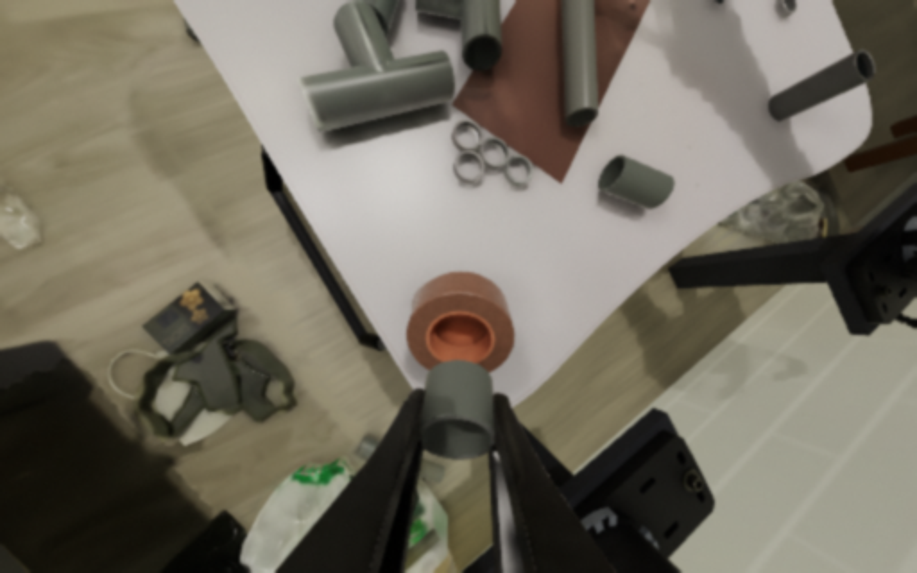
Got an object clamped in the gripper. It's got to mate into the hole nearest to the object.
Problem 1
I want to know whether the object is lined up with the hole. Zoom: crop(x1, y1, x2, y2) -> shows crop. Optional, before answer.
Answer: crop(350, 260, 570, 480)
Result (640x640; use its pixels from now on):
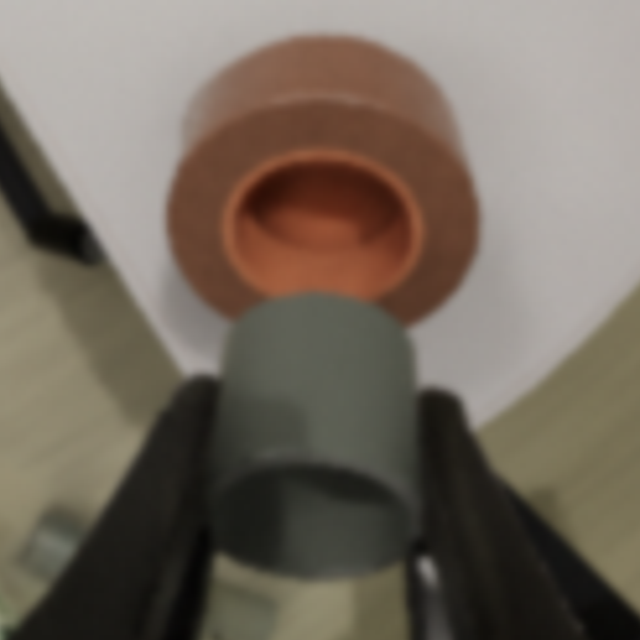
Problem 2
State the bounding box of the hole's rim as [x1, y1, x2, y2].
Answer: [232, 159, 412, 302]
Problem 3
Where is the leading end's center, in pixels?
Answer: [319, 358]
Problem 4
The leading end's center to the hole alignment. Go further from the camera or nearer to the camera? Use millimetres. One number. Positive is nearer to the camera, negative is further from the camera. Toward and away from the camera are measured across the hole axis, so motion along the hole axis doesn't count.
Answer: 0.0
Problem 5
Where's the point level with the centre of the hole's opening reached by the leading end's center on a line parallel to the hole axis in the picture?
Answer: [323, 234]
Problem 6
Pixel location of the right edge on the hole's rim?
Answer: [412, 238]
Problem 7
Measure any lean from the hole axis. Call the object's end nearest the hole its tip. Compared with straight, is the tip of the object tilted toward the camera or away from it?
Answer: The tip is tilted 4.8° toward the camera.
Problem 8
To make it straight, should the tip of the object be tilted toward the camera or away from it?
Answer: The tip should be tilted 4.8° away from the camera.
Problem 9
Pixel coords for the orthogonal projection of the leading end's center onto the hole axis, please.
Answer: [317, 358]
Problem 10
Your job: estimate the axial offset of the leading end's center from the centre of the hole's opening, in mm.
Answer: 26.1 mm
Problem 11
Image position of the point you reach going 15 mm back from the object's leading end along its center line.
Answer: [314, 463]
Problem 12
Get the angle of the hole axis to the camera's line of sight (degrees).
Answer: 38.5°
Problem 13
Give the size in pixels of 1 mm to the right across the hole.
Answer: 6.1
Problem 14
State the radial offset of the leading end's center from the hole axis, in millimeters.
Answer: 0.2 mm
